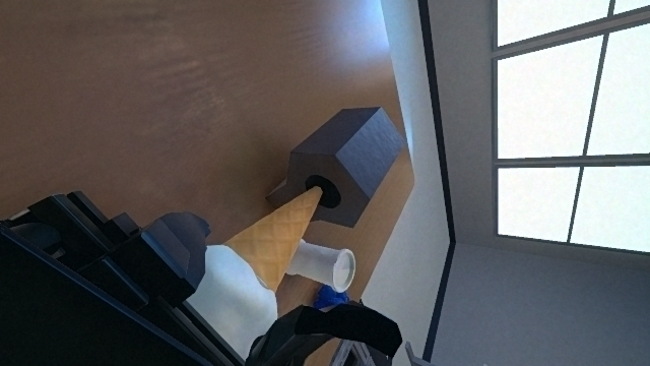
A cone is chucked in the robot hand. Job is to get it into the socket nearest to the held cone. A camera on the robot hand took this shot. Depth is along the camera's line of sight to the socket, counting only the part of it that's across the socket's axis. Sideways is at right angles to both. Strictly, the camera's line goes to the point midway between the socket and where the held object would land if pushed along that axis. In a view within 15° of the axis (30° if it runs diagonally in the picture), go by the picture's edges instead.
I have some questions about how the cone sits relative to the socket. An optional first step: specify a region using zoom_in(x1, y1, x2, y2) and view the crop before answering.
zoom_in(190, 140, 380, 330)
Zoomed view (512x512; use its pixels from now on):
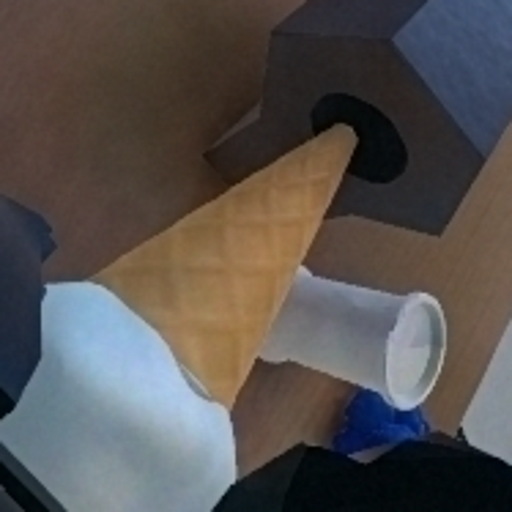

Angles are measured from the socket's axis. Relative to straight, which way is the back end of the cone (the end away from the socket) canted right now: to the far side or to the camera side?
Far side

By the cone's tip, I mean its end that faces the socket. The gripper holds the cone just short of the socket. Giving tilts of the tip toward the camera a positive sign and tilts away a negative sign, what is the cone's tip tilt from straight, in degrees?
+4.3°

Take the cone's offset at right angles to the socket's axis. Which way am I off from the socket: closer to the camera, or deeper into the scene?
Closer to the camera.

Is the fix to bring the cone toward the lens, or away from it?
Away from the lens, 5.5 mm.

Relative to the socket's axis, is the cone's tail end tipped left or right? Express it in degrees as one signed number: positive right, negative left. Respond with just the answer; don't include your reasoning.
-0.4
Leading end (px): [349, 130]
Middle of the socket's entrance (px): [357, 139]
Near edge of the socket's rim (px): [382, 112]
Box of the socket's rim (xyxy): [311, 93, 407, 183]
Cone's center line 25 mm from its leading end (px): [269, 220]
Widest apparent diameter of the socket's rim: 111 px
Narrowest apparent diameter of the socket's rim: 69 px
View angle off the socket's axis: 52.6 degrees
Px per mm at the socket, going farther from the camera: 2.9
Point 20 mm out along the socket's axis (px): [302, 204]
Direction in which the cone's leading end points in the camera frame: [0.54, -0.61, 0.58]
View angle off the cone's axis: 56.8 degrees
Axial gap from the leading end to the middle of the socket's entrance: 3.7 mm
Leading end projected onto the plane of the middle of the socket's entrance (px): [359, 119]
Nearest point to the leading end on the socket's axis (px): [347, 151]
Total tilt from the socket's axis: 4.4 degrees
